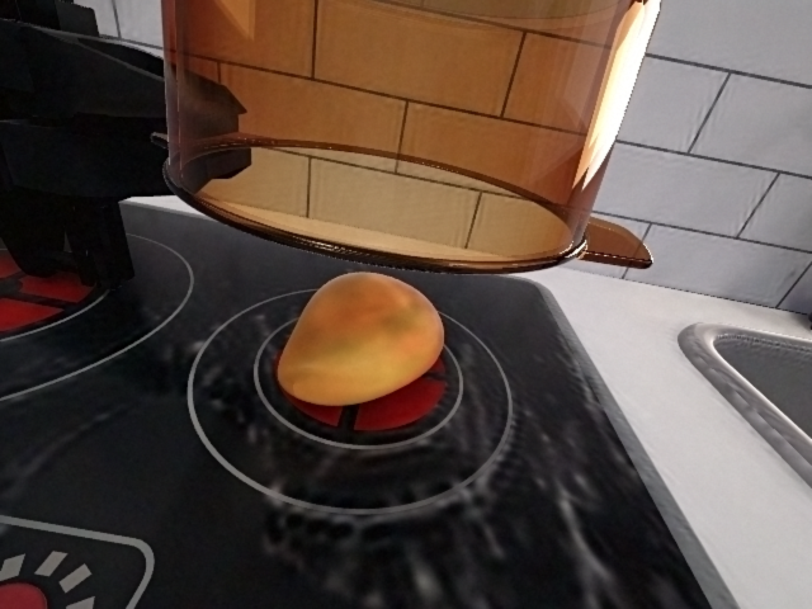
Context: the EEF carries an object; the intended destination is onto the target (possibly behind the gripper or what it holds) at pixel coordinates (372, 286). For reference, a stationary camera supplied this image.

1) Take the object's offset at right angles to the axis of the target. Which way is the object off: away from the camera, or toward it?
toward
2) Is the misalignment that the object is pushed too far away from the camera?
No
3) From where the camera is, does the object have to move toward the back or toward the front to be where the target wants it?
back
